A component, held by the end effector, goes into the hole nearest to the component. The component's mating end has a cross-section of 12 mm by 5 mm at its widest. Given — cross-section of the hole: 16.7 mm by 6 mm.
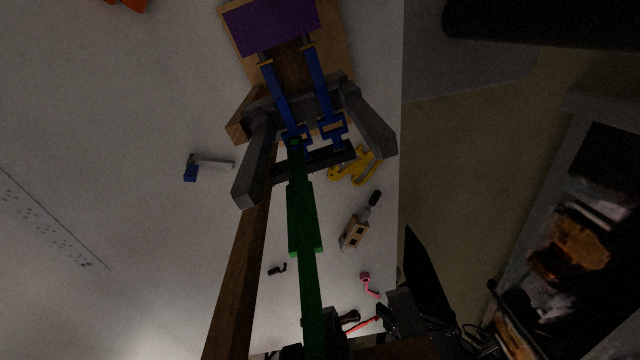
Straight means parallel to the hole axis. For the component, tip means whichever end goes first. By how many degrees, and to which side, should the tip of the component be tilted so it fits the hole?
3° to the right

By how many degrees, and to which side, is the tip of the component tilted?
3° to the left

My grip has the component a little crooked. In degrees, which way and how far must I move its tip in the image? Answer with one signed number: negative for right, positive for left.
-3°

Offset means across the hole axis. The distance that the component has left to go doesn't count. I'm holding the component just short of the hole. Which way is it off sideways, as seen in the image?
Left.

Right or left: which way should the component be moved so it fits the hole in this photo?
right

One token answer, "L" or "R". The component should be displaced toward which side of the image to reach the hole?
R

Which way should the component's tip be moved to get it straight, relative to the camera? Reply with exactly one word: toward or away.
away

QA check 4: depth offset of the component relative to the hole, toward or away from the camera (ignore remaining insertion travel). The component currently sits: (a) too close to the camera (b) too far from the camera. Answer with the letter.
a

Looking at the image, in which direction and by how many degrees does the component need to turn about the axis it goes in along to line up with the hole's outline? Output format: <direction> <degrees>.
counterclockwise 11
